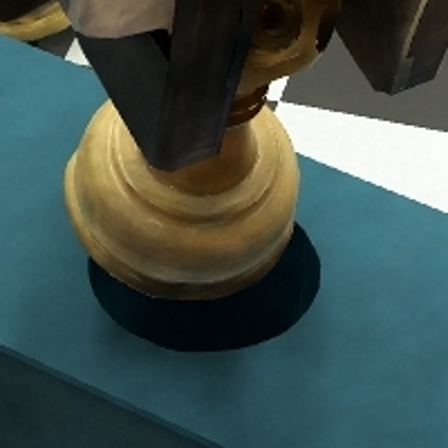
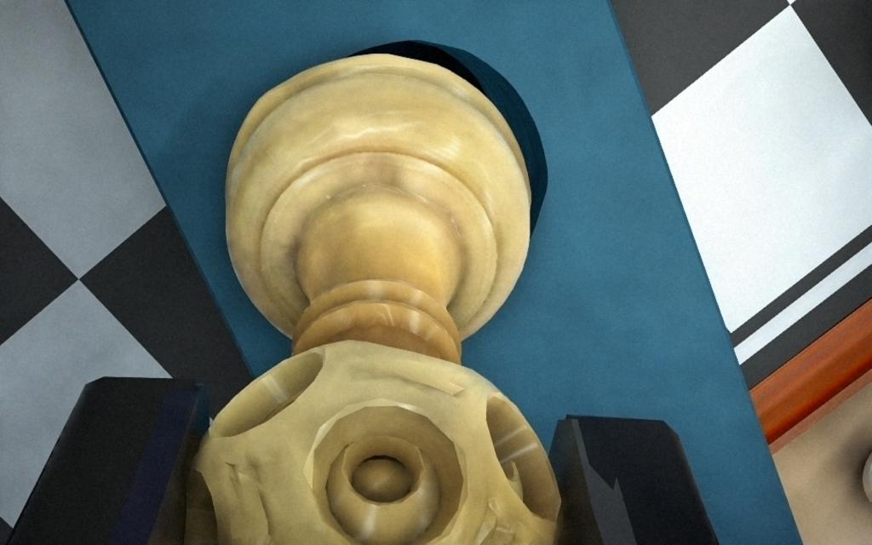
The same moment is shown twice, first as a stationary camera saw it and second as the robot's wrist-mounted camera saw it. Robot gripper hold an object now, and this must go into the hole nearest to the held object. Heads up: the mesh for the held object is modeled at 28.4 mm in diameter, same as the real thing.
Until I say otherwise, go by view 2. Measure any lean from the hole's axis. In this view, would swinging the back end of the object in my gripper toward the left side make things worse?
Yes
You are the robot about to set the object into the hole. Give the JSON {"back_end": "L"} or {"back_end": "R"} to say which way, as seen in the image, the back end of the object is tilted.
{"back_end": "L"}
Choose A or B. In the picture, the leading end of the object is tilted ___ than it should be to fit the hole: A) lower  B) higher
B
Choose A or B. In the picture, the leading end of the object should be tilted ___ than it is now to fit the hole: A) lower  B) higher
A
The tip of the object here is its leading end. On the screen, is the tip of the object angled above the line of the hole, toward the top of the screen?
Yes
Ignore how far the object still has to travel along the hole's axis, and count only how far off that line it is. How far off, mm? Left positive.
3.9 mm
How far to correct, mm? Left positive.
-3.9 mm
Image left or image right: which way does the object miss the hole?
Image left
